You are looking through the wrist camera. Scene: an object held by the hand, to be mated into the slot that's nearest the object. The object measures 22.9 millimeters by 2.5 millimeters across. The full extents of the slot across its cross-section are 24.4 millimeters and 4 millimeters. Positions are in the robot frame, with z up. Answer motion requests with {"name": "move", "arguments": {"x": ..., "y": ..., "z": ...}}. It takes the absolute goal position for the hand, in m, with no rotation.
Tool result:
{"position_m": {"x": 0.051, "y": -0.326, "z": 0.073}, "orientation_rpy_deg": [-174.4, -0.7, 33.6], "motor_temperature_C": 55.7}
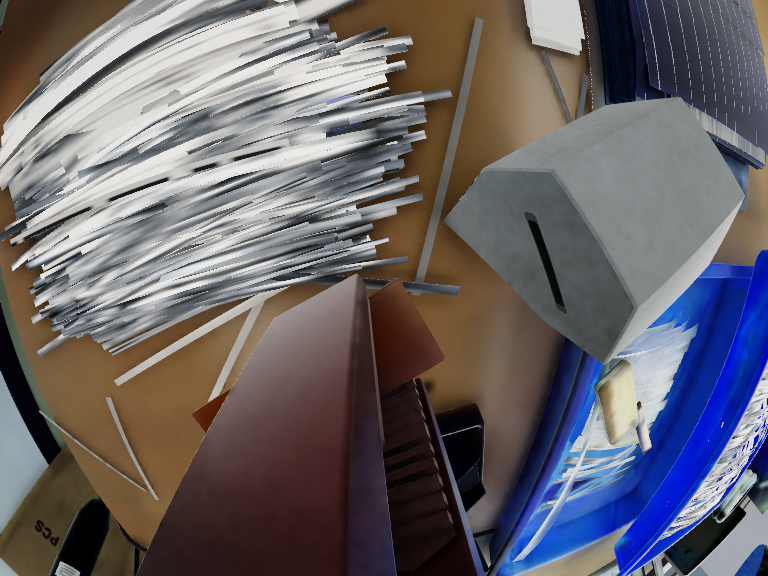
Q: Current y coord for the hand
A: -0.326
